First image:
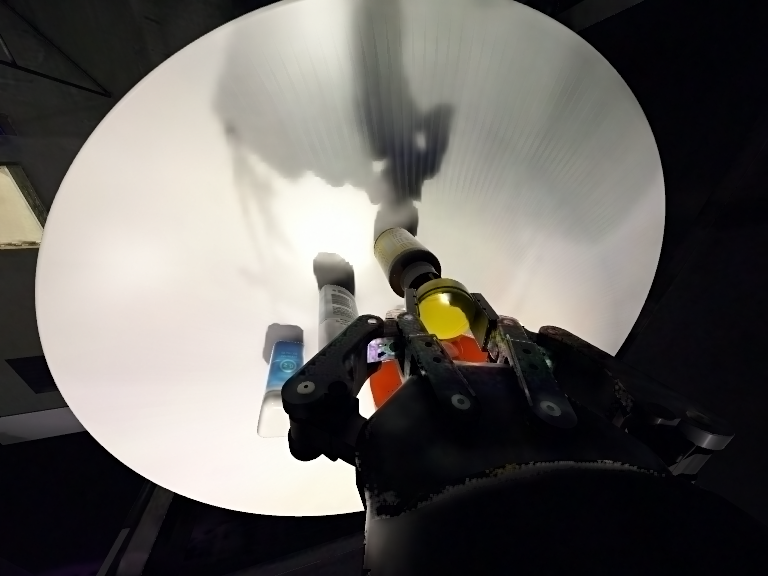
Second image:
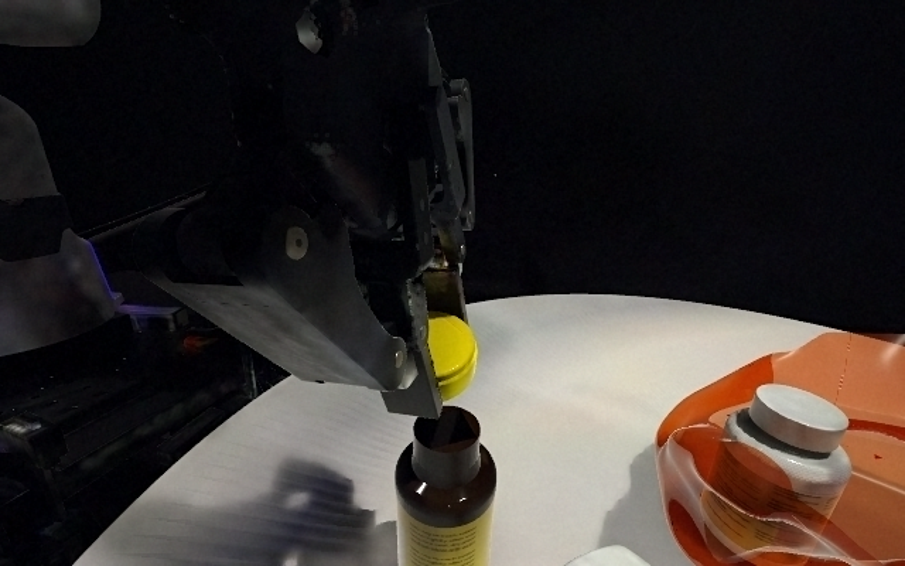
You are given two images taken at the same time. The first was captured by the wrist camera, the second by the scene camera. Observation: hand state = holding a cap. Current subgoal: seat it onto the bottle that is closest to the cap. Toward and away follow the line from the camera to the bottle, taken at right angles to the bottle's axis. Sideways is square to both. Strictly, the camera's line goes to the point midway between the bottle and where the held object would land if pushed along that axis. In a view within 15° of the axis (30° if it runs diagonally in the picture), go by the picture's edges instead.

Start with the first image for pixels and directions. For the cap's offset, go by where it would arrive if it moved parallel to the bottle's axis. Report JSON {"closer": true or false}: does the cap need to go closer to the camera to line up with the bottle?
{"closer": false}
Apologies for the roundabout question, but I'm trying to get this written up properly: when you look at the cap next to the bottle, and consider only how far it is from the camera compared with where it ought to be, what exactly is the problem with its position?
It's too close to the camera
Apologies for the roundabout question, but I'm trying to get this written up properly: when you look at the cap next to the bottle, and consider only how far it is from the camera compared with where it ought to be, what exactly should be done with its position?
Move it farther from the camera
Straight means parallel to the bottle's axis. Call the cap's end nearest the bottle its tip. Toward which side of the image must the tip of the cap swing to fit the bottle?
Left
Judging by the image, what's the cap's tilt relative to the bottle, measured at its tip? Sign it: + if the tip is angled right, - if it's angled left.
13°
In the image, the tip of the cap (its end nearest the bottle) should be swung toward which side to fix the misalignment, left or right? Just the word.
left
